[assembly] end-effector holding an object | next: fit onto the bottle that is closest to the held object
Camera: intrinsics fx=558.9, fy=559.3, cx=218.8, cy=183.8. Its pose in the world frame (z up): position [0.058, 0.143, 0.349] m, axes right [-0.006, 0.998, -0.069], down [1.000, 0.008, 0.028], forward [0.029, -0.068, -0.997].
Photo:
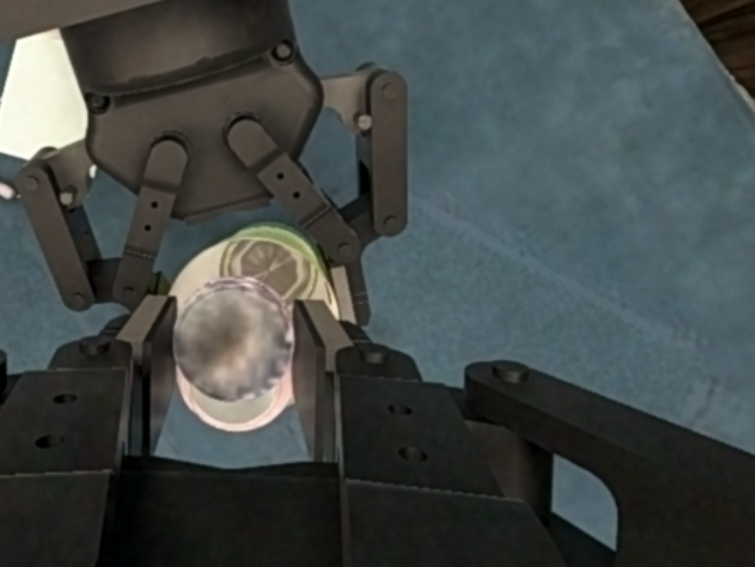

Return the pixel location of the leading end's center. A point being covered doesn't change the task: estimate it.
(235, 334)
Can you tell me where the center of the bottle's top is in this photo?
(232, 381)
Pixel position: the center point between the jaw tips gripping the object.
(234, 348)
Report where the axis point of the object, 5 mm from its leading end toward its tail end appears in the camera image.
(234, 340)
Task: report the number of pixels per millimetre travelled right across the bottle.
4.0
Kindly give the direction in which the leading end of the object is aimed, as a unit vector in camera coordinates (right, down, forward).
[0.03, -0.03, 1.00]
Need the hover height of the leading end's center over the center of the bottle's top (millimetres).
5.3 mm
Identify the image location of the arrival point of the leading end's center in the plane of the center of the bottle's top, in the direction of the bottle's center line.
(235, 327)
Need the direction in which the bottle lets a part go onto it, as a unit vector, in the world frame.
[0.00, 0.00, -1.00]
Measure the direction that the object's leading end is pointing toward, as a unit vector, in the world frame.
[0.00, -0.04, -1.00]
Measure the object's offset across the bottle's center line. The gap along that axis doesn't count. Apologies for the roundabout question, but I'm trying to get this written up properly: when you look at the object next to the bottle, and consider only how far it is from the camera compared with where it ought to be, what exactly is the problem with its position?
It's too close to the camera
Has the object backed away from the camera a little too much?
No
